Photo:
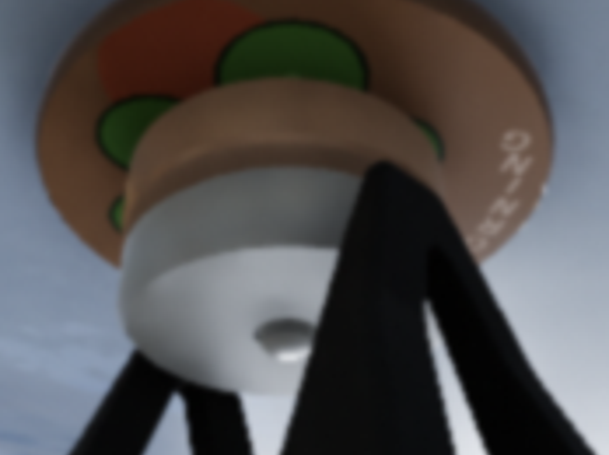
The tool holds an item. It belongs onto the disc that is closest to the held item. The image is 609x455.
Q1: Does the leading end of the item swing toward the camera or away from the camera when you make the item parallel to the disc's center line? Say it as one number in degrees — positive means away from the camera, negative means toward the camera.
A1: 0.8
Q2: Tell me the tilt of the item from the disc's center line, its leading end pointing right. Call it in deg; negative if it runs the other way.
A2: -0.9
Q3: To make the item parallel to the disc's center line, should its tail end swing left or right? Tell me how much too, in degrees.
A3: left, 0.9 degrees
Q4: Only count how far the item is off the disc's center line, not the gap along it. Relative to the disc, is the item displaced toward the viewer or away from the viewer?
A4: Away from the viewer
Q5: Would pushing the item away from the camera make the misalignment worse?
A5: Yes
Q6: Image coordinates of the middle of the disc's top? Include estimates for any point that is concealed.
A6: (284, 247)
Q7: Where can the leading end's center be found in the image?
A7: (286, 258)
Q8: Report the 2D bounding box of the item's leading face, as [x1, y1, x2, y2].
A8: [133, 160, 440, 329]
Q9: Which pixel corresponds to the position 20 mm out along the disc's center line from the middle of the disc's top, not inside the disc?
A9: (283, 350)
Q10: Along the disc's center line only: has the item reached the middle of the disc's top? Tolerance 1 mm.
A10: yes
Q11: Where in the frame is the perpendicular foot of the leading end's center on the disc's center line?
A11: (284, 250)
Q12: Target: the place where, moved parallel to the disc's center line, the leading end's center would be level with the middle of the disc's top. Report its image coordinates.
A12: (286, 255)
